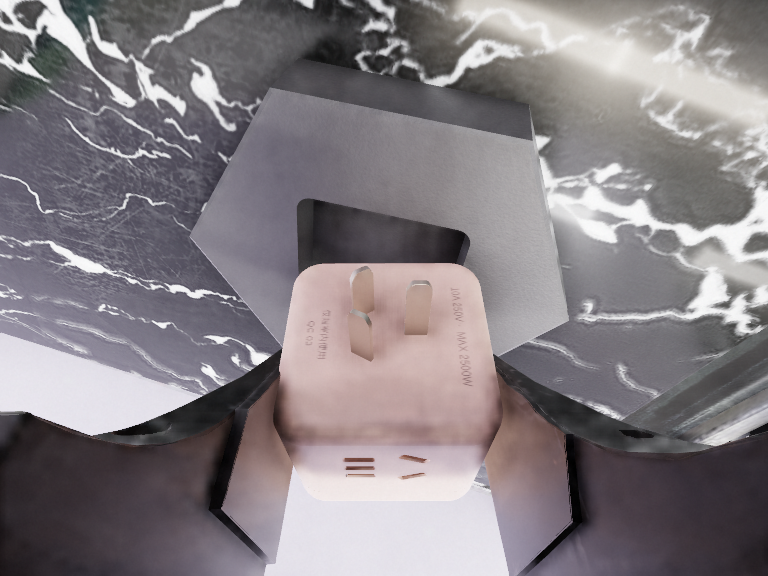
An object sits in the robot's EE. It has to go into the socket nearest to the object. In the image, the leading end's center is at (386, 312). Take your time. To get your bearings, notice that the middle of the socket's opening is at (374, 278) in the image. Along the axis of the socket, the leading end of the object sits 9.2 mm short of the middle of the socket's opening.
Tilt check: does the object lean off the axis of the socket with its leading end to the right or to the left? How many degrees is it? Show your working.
Leading end at (386, 312)
50 mm back along its center line: (387, 450)
If it were straight, that would be at (354, 440)
The difference has a component of 34.5 px to the right
At about 3.48 px/mm, that's 34.5 / 3.48 = 9.9 mm
Its rear end leans asin(9.9 / 50) = 11° that way, so its leading end points to the left
Final answer: 11° left
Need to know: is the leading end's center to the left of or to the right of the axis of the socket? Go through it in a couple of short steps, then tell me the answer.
Leading end at (386, 312), socket at (374, 278)
Gap along the axis ≈ 9.2 mm
Pushed straight in, it lands at (391, 294)
Its miss has a component of 19.9 px to the right
Scale that way ≈ 2.68 px/mm
Offset = 19.9 / 2.68 = 7.4 mm
Final answer: right
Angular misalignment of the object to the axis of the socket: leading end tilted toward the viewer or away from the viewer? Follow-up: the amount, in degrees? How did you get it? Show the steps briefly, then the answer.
If it were straight, the object would be seen about 49° from end-on
It's seen about 53° from end-on
Its rear end leans 53 - 49 = 4° away from the viewer, so its leading end points toward the viewer
Final answer: 4° toward
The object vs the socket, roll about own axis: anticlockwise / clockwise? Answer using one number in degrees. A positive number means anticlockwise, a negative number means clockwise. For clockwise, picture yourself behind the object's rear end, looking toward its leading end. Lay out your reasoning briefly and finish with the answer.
Across its leading end, its midline runs from (319, 312) to (454, 311)
Matched to the socket, that would run from (319, 307) to (452, 316)
So it's rolled about 7° anticlockwise
Final answer: +7
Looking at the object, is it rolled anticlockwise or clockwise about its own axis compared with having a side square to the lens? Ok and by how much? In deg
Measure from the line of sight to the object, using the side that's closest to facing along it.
0°
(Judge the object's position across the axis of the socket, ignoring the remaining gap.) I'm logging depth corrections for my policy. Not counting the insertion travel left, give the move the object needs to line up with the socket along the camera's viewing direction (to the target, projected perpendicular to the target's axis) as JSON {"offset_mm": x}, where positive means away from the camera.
{"offset_mm": -5.7}
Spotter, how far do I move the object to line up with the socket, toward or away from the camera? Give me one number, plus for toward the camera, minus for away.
+5.7 mm
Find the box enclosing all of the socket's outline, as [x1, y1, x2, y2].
[296, 195, 474, 344]
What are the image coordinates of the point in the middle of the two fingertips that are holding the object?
(386, 341)
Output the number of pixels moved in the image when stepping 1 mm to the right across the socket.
2.7
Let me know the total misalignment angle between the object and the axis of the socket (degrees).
12
